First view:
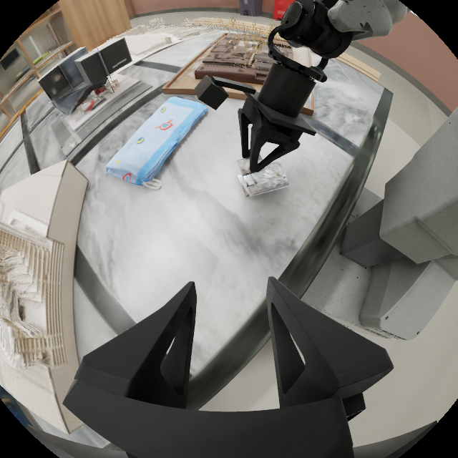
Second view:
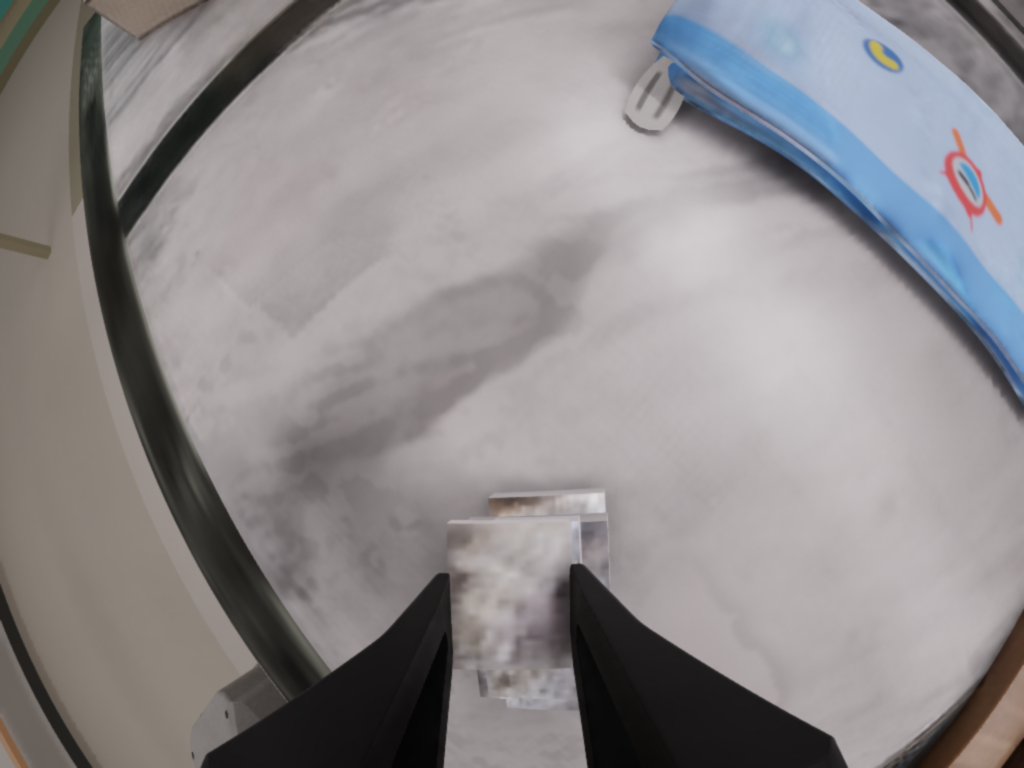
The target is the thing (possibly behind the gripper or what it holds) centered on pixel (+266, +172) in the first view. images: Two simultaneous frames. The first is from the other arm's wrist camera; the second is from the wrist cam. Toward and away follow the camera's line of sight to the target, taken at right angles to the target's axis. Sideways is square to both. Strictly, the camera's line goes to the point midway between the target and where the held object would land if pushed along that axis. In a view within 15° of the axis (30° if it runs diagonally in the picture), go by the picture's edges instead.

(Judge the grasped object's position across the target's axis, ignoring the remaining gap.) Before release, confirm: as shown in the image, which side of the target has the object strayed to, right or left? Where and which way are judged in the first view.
Left
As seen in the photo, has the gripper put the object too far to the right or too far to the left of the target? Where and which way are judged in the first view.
It has put it too far to the left.
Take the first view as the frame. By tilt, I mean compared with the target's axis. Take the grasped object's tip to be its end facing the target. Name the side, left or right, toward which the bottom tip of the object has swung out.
right
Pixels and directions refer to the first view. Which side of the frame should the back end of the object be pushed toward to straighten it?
Right
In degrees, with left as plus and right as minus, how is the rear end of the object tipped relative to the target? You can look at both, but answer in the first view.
+13.2°
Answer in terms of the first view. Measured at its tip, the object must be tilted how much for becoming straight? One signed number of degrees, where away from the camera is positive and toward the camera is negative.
+7.4°
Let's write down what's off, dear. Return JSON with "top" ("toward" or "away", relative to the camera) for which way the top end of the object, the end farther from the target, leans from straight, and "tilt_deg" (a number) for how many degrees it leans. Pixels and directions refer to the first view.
{"top": "away", "tilt_deg": 7.4}
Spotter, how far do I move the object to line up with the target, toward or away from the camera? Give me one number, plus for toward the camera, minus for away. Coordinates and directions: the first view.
-12.6 mm
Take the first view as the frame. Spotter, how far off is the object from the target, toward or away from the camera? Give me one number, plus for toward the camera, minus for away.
+12.6 mm
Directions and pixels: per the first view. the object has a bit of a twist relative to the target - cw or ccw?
cw
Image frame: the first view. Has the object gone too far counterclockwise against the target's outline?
No
